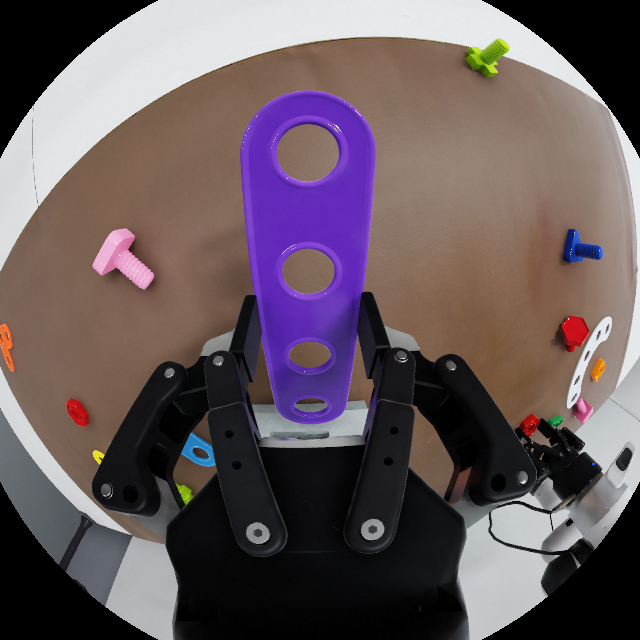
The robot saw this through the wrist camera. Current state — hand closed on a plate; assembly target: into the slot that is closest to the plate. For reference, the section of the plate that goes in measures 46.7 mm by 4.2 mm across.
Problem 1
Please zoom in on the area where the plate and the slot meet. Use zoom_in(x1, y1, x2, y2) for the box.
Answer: zoom_in(150, 240, 410, 500)
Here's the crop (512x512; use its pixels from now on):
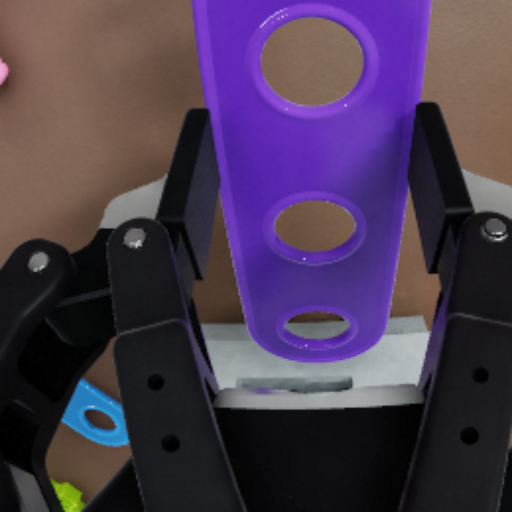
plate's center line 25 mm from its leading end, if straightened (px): [315, 331]
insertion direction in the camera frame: [0.00, 0.75, 0.66]
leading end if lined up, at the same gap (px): [291, 375]
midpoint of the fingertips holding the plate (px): [312, 127]
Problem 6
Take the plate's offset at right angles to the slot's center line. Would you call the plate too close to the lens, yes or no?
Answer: No
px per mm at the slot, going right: 2.4
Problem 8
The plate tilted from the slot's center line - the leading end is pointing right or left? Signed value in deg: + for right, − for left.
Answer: -2
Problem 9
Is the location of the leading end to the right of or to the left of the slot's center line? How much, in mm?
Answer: 11 mm right
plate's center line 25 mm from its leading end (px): [317, 327]
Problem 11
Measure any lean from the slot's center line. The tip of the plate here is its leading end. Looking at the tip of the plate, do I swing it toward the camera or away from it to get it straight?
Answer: Away
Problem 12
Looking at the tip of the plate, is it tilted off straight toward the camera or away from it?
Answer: Toward
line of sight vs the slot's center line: 22 degrees
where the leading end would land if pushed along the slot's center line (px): [318, 370]
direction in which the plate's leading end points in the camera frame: [-0.02, 0.80, 0.60]
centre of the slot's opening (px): [293, 385]
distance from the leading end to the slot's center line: 13 mm
